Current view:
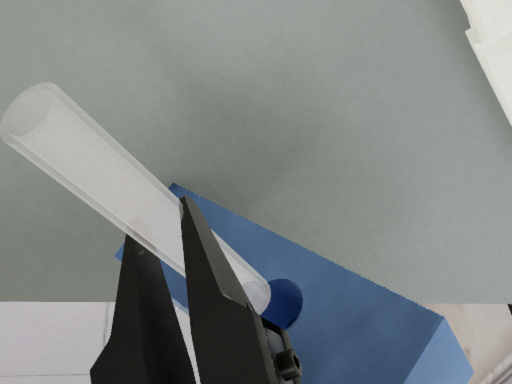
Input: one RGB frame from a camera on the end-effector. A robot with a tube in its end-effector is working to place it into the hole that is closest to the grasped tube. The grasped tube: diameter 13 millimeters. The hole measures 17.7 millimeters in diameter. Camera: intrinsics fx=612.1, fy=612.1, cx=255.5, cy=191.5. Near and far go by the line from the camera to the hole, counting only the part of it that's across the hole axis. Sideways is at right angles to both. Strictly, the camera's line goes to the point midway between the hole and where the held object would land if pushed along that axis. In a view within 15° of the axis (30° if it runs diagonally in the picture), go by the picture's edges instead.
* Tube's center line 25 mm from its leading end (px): (207, 261)
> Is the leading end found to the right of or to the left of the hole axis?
Left
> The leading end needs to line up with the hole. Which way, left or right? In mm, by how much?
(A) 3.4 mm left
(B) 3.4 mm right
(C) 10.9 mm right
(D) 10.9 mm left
B
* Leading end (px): (249, 297)
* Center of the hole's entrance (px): (275, 305)
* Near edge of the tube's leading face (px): (263, 311)
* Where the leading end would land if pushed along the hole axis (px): (267, 314)
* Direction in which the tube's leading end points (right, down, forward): [0.42, 0.49, 0.76]
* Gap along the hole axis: 11.6 mm
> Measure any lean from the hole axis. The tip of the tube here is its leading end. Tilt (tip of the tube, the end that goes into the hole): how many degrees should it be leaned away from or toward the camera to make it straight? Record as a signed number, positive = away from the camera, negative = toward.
-5°
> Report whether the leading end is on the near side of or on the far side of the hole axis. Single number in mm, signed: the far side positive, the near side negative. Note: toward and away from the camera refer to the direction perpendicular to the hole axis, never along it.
-0.3
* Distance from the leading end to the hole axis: 3.5 mm
